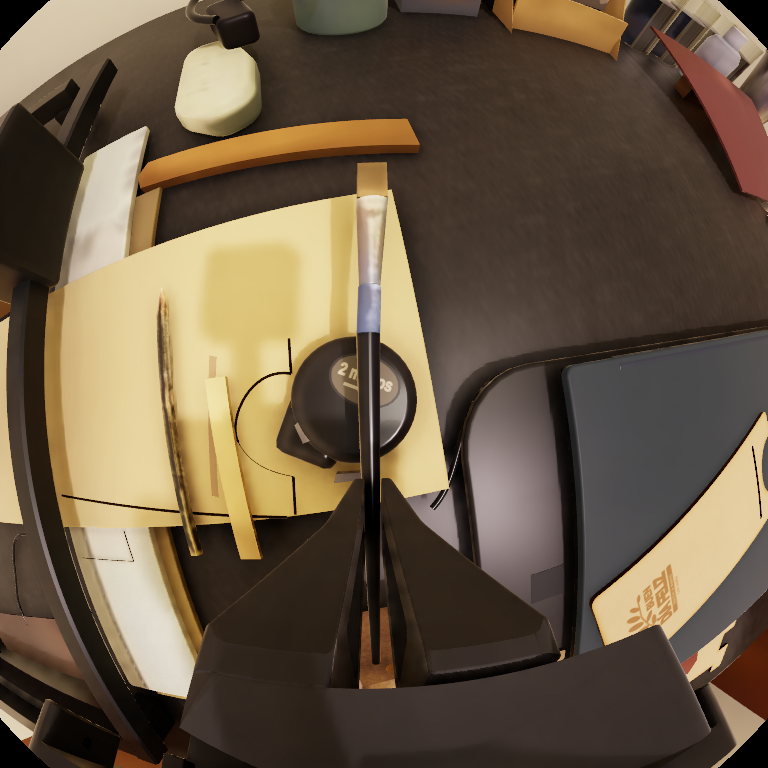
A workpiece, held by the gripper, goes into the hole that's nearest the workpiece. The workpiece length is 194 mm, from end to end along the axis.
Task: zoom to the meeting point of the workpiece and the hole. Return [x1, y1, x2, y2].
[320, 600, 420, 700]
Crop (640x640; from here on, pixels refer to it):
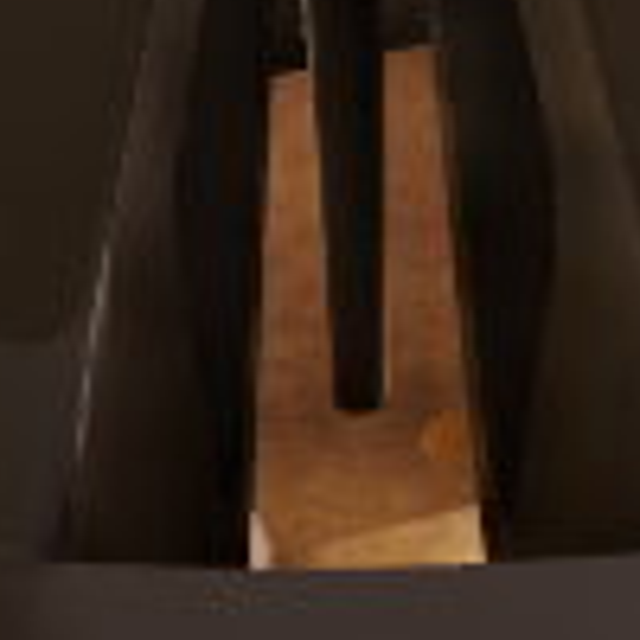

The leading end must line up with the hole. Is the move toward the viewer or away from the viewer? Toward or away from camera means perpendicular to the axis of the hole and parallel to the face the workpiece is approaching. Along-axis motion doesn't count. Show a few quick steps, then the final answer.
Leading end at [359, 397], hole at [472, 436]
Gap along the axis ≈ 2.1 mm
Pushed straight in, it lands at [362, 419]
Its miss has a component of 27.2 px away from the viewer
Scale that way ≈ 9.6 px/mm
Offset = 27.2 / 9.6 = 2.8 mm
Final answer: toward

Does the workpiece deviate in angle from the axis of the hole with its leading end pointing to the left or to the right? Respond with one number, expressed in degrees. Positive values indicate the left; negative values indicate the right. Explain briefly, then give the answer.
Leading end at [359, 397]
30 mm back along its center line: [351, 36]
If it were straight, that would be at [312, 24]
The difference has a component of 37.8 px to the right
At about 17.56 px/mm, that's 37.8 / 17.56 = 2.2 mm
Its back end leans asin(2.2 / 30) = 4° that way, so its leading end points to the left
Final answer: 4
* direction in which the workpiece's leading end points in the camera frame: [0.01, 1.00, -0.03]
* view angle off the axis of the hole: 48 degrees
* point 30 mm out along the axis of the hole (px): [434, 66]
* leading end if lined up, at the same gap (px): [470, 413]
